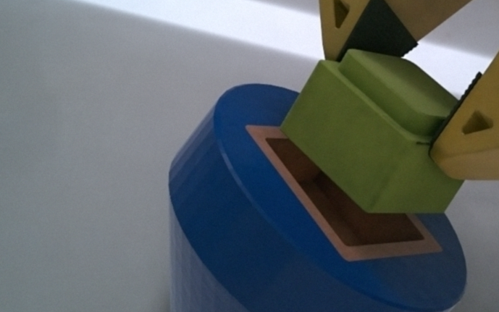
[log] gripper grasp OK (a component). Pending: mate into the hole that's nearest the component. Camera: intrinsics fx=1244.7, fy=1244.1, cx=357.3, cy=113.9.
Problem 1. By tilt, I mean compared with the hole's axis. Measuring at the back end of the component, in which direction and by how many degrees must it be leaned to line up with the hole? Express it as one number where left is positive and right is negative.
-8°
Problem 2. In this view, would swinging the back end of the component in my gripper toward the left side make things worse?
Yes
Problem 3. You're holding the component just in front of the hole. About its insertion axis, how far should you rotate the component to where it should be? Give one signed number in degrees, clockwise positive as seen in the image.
-3°
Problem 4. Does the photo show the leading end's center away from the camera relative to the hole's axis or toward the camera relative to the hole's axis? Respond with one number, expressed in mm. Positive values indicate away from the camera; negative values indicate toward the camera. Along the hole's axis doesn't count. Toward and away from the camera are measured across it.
0.2
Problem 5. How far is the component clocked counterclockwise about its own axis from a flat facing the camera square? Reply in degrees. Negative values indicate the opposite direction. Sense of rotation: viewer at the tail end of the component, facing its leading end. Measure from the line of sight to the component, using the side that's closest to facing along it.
-31
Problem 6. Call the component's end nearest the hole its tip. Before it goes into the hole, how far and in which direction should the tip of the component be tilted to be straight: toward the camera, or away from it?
4° away from the camera
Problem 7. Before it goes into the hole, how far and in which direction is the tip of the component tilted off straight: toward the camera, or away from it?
4° toward the camera
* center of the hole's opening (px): (346, 189)
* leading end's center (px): (362, 171)
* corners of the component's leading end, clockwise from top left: (277, 127), (359, 135), (445, 213), (365, 213)
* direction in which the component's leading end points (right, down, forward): [-0.49, 0.82, 0.30]
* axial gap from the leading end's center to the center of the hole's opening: 6.1 mm
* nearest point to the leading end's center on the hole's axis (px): (362, 171)
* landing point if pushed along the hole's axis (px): (347, 189)
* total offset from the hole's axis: 0.2 mm
